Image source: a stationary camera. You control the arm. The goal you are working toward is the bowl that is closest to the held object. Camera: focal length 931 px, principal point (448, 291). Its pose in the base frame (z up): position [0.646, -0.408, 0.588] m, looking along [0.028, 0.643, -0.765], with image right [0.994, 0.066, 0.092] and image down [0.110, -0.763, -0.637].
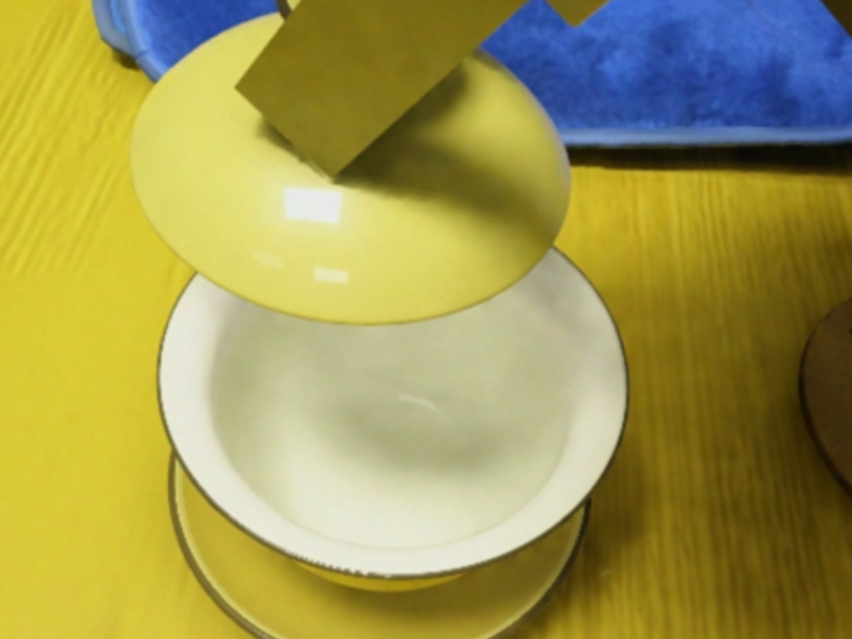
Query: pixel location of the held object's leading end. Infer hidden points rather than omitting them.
(357, 154)

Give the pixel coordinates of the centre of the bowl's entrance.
(399, 352)

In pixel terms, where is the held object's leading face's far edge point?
(368, 25)

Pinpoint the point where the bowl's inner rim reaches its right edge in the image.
(618, 363)

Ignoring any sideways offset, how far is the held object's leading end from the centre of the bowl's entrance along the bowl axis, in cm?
3.67 cm

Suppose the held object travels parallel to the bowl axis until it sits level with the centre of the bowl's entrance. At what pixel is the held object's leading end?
(354, 288)

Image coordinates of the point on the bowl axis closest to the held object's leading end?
(411, 221)

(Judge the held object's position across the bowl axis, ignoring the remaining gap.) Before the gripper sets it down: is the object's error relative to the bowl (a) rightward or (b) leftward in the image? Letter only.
b

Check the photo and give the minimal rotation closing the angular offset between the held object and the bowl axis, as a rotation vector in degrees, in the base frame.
[0, -3, 0]

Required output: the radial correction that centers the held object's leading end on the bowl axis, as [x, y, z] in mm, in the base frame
[10.8, -14.7, 0.0]

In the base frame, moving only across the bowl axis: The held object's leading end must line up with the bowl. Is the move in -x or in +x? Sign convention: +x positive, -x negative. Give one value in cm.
1.08

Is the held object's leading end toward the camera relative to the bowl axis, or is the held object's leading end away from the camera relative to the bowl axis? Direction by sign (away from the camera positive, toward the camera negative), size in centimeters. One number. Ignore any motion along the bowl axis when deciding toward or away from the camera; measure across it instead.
1.55

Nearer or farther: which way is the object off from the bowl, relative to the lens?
Farther

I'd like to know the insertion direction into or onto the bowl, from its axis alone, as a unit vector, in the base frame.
[0.00, 0.00, -1.00]

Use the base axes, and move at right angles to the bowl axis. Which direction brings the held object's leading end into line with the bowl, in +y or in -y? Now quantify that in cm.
-y, 1.47 cm
